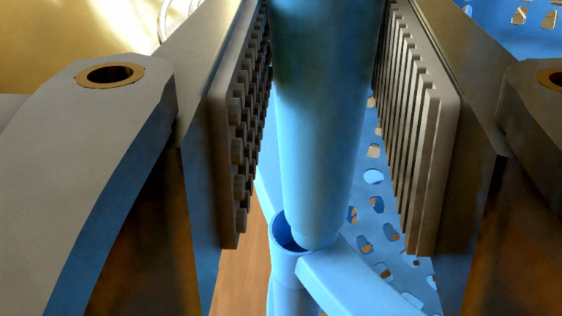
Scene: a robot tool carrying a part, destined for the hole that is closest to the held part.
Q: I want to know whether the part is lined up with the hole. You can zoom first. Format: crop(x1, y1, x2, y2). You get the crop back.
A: crop(230, 100, 420, 290)
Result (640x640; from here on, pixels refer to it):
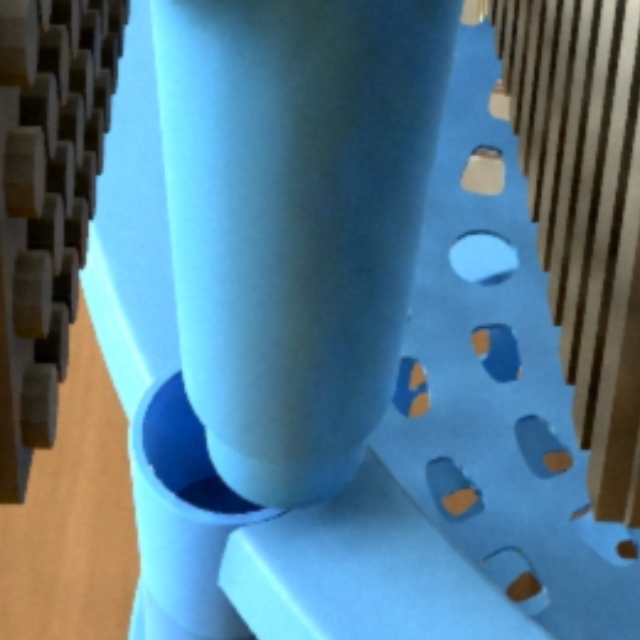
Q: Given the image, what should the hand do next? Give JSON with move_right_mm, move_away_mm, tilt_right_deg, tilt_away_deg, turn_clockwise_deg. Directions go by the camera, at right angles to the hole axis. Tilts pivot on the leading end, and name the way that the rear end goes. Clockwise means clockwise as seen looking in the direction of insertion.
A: {"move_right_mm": -5.9, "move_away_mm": 2.3, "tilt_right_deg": 1, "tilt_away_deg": 8, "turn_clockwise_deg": 0}
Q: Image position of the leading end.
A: (286, 435)
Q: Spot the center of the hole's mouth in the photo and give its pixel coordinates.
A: (232, 433)
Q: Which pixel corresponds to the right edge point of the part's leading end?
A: (366, 439)
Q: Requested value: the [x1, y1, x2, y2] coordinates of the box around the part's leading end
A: [207, 362, 366, 512]
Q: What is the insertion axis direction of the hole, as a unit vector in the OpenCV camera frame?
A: [0.02, 0.61, 0.79]
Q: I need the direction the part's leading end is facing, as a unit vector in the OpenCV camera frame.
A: [0.04, 0.50, 0.87]
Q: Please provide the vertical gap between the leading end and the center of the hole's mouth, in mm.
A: 3.9
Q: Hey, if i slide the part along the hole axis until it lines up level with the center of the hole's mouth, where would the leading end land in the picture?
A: (285, 453)
